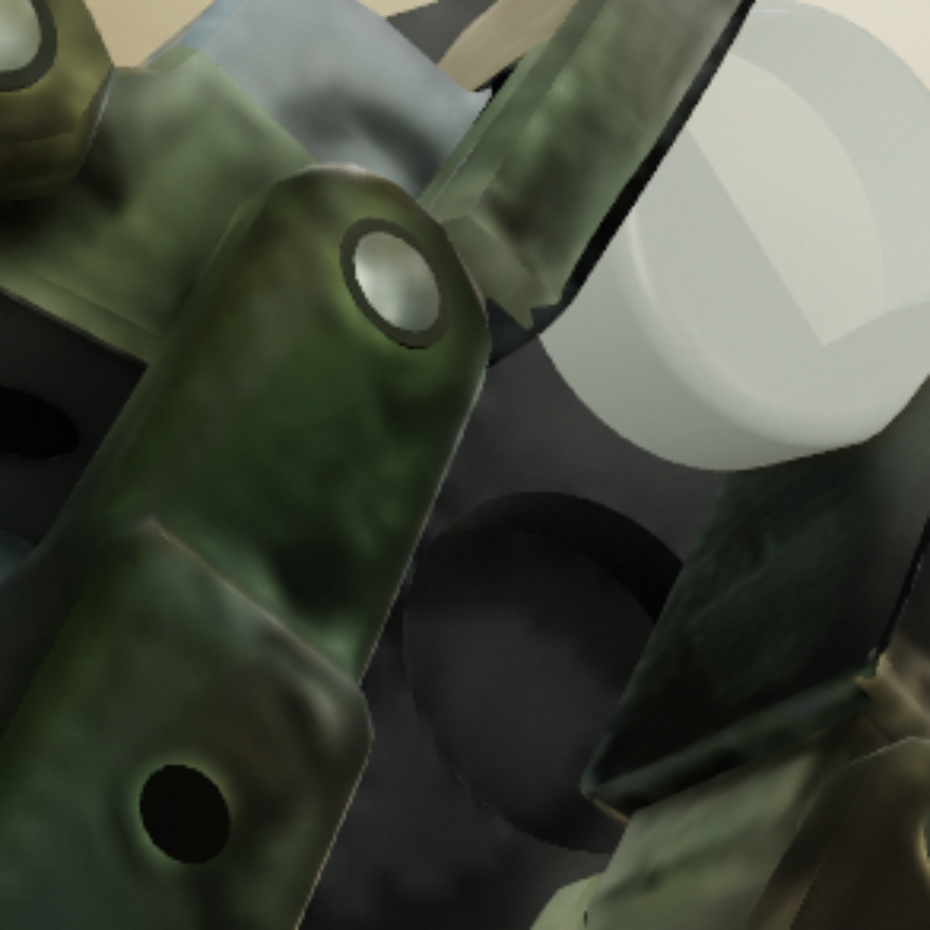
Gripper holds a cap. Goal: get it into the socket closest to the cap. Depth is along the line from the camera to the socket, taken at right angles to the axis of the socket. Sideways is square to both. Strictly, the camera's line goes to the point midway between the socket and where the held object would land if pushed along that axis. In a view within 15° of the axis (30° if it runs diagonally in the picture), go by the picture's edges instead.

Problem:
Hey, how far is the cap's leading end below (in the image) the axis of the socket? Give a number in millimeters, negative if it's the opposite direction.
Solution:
-16.1

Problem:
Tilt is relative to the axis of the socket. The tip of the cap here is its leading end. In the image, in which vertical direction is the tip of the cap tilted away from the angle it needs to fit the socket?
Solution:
Up

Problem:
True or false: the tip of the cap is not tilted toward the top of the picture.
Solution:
False

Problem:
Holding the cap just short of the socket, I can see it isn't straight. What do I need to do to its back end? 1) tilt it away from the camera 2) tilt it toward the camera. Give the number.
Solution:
1

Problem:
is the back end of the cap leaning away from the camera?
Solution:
no
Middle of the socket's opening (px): (579, 668)
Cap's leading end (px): (708, 256)
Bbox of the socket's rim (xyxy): [403, 491, 741, 853]
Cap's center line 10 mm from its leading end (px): (804, 221)
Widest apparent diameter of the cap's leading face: 440 px
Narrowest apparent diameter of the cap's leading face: 356 px
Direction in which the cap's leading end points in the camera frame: [-0.65, 0.08, 0.76]
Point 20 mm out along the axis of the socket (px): (741, 563)
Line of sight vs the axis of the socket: 37°
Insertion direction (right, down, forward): [-0.65, 0.34, 0.68]

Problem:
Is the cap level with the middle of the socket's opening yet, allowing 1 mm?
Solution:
No
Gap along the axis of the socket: 33.9 mm
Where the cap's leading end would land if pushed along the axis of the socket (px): (435, 477)
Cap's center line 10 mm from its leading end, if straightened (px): (805, 177)
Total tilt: 15°
